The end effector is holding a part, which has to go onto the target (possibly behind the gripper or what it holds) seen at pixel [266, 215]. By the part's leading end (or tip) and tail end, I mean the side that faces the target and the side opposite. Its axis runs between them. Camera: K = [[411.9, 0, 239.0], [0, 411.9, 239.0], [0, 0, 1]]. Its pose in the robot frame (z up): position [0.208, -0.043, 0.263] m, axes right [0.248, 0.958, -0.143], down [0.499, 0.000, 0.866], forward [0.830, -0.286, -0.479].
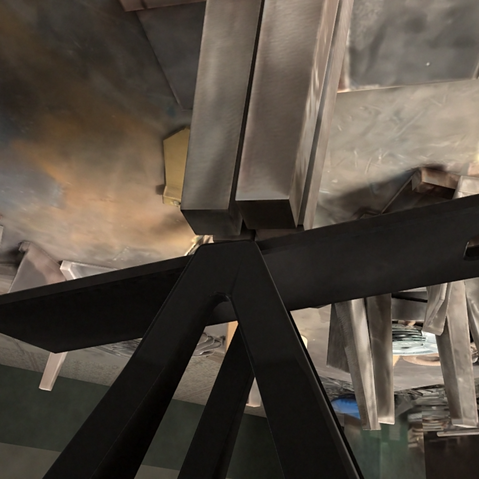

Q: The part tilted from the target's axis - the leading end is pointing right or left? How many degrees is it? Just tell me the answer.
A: 13.0° left
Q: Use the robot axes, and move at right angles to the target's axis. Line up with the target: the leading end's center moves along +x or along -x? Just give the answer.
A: -x
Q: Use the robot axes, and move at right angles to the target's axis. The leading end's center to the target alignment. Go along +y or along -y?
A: +y
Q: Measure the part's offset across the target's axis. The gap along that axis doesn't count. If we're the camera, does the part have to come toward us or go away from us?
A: toward us
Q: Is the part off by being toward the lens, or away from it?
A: Away from the lens, 4.2 mm.
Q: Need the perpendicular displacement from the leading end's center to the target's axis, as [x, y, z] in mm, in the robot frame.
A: [-2.8, 5.4, 0.0]
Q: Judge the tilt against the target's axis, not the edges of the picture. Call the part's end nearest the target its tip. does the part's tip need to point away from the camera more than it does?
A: no
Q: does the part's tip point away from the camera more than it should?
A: yes
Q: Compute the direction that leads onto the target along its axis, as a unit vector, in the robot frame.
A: [0.00, 0.00, -1.00]
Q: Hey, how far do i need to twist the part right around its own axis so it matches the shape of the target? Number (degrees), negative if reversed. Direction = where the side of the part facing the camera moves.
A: 1.3
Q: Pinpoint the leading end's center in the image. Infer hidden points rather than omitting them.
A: (242, 279)
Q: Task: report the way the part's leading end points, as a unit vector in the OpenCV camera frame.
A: [-0.09, -0.85, 0.51]
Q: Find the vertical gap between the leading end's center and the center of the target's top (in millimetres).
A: 20.1
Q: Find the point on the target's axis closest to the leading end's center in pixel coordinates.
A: (258, 275)
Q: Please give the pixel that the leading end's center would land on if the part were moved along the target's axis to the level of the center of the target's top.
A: (251, 221)
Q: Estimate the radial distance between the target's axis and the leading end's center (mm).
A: 6.1
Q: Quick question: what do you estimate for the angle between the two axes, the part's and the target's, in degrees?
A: 13.3
